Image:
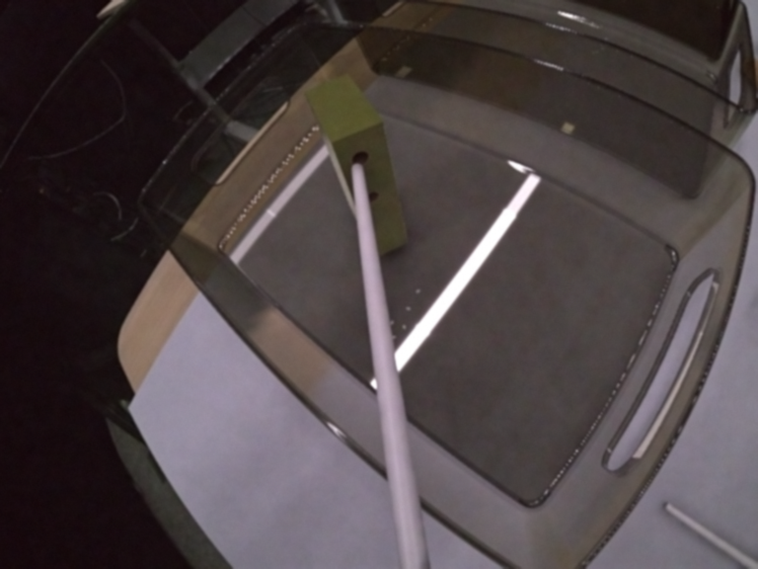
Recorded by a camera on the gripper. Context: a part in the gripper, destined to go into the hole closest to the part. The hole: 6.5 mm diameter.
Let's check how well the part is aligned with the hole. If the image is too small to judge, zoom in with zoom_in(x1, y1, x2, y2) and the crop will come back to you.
zoom_in(330, 130, 430, 230)
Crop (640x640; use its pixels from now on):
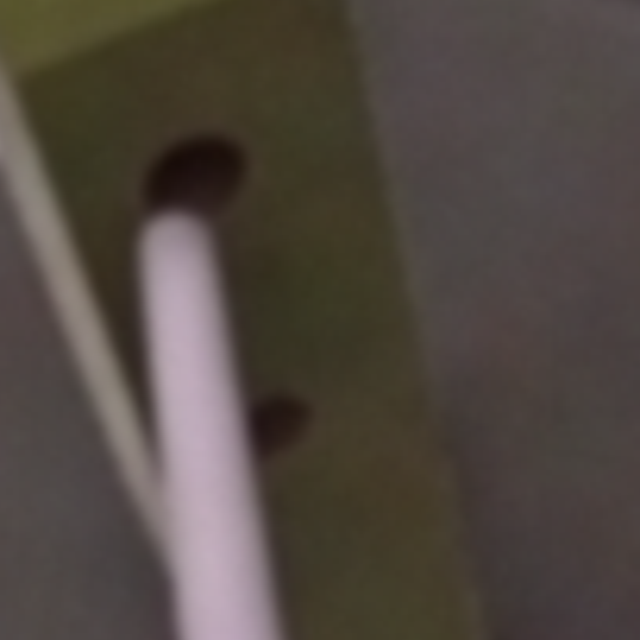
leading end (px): (174, 234)
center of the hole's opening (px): (194, 179)
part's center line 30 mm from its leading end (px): (226, 609)
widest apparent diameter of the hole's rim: 113 px
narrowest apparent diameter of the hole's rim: 79 px
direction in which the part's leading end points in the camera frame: [-0.13, -0.83, 0.55]
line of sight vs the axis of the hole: 44.9°
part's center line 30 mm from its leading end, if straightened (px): (380, 614)
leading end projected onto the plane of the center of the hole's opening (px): (165, 218)
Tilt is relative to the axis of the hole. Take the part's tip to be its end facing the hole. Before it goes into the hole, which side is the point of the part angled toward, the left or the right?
It's angled toward the right.
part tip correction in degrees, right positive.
-12.4
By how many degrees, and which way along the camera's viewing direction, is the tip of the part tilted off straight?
10.2° away from the camera
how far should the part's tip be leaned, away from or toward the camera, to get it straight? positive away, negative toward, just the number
-10.2°
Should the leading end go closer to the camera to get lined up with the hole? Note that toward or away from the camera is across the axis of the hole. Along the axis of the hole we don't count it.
yes
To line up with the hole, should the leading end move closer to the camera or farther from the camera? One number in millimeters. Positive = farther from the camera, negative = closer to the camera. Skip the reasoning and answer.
-1.6
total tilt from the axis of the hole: 16.0°
